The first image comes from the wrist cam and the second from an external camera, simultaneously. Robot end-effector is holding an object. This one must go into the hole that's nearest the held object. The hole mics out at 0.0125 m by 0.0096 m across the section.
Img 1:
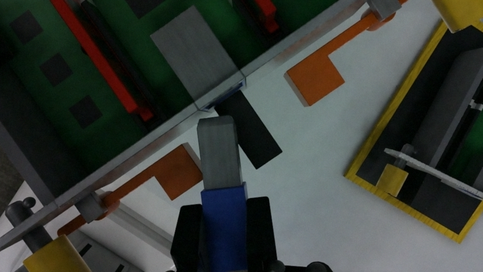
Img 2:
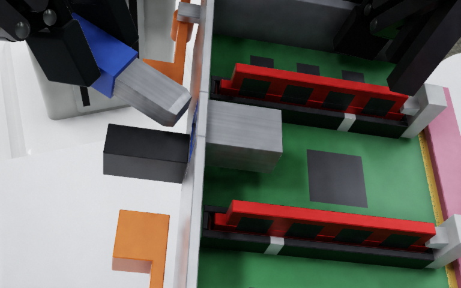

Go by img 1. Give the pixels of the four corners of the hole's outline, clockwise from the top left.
[206, 106], [240, 83], [241, 86], [210, 107]
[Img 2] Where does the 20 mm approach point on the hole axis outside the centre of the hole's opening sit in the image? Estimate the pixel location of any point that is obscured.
[131, 122]
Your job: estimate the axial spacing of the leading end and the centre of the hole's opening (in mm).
4.2 mm
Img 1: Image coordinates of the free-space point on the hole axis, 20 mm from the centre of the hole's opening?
[258, 145]
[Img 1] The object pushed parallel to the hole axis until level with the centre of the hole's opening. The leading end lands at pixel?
[208, 106]
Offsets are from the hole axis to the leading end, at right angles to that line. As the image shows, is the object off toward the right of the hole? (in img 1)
No
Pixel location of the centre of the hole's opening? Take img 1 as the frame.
[224, 96]
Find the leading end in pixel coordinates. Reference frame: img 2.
[182, 112]
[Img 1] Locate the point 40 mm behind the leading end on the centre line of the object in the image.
[230, 237]
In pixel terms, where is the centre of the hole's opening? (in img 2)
[193, 130]
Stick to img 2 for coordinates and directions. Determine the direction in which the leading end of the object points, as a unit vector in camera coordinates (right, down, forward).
[0.85, 0.53, -0.06]
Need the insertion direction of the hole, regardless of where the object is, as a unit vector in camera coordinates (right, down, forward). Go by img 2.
[0.98, 0.14, 0.15]
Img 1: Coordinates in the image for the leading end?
[215, 117]
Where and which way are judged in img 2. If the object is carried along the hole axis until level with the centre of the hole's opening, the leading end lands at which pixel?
[195, 114]
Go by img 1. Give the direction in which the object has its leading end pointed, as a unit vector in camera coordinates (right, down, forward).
[-0.12, -0.99, 0.01]
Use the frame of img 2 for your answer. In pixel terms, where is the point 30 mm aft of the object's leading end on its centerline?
[107, 64]
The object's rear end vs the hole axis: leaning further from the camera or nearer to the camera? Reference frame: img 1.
nearer
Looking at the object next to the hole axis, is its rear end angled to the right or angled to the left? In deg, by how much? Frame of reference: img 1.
left, 27 deg
